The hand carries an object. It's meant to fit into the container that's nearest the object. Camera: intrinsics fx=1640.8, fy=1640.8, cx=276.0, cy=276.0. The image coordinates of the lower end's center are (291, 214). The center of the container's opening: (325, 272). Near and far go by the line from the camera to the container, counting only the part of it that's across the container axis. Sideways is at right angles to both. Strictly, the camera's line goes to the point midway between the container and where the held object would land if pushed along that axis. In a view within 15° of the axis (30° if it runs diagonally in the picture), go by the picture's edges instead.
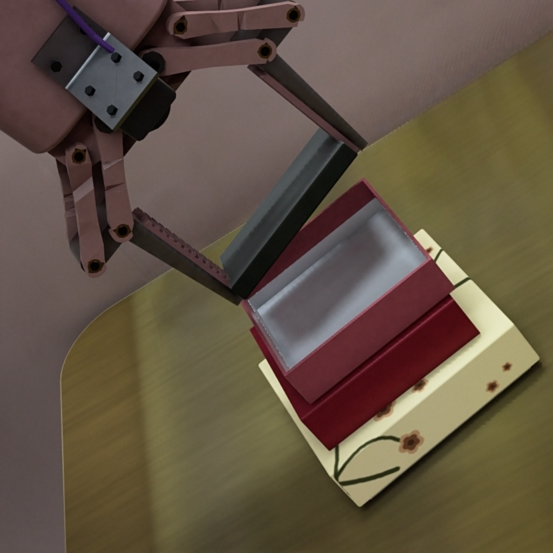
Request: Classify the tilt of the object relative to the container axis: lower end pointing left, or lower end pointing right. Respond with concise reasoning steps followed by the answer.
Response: Lower end at (291, 214)
10 mm back along its center line: (273, 201)
If it were straight, that would be at (279, 199)
The difference has a component of 4.9 px left
At about 2.28 px/mm, that's 4.9 / 2.28 = 2.1 mm
Its top leans asin(2.1 / 10) = 12° that way, so its lower end points right
Final answer: right
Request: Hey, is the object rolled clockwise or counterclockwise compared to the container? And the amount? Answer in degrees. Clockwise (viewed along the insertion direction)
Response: counterclockwise, 4°
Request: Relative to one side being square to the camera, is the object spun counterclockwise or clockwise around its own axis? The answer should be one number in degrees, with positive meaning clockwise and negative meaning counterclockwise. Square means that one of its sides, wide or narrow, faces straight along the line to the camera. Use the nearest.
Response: 3
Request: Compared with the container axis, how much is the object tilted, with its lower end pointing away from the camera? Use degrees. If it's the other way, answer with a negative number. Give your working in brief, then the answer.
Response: Lower end at (291, 214)
10 mm back along its center line: (273, 201)
If it were straight, that would be at (279, 199)
The difference has a component of 4.3 px away from the camera
At about 1.18 px/mm, that's 4.3 / 1.18 = 3.6 mm
Its top leans asin(3.6 / 10) = 21° that way, so its lower end points towards the camera
Final answer: -21
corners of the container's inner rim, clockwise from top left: (232, 284), (362, 179), (428, 258), (285, 373)
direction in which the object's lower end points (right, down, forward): [0.79, 0.59, 0.18]
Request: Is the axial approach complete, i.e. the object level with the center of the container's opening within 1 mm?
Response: no
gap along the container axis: 34.7 mm
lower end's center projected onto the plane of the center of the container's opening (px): (333, 264)
